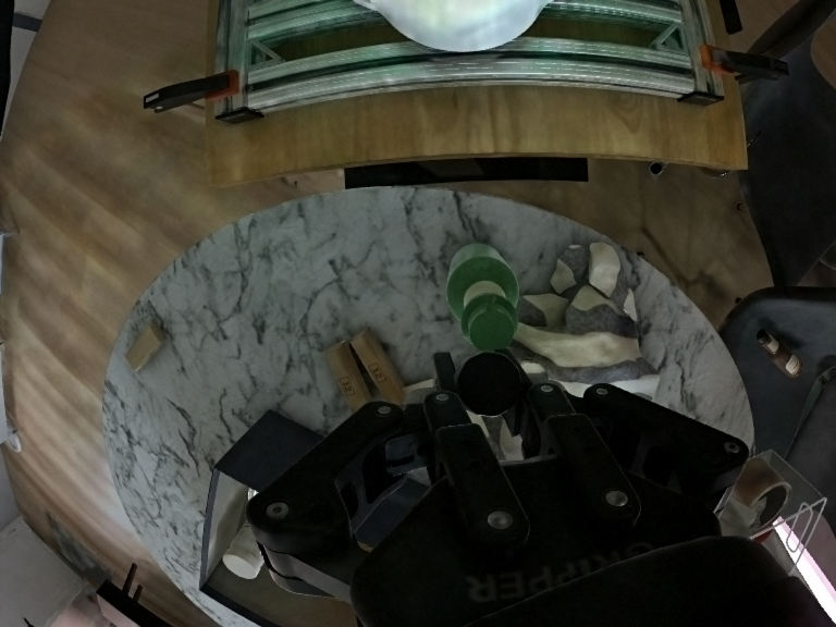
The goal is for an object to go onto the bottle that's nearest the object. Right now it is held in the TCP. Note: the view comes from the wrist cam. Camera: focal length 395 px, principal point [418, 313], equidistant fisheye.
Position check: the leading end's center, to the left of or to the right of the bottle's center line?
left

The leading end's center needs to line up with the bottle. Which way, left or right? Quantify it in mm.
right, 7.1 mm

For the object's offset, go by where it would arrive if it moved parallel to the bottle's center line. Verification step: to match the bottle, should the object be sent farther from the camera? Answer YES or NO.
NO

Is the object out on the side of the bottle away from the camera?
Yes

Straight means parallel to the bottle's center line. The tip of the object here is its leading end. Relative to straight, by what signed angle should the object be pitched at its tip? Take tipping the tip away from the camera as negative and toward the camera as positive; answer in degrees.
+23°

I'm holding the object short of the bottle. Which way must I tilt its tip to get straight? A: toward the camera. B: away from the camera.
A

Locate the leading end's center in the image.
[482, 384]

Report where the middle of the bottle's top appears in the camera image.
[491, 332]

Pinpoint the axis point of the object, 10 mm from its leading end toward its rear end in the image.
[487, 384]

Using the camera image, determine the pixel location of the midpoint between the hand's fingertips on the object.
[470, 370]

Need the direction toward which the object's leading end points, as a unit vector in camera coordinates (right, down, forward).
[-0.02, 0.16, 0.99]

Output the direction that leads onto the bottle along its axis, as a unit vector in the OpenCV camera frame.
[0.11, -0.26, 0.96]

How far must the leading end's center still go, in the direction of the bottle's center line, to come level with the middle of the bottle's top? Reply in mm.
33.8 mm

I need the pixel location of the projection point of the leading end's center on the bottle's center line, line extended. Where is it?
[497, 361]

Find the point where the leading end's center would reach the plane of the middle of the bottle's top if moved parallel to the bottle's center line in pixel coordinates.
[479, 351]
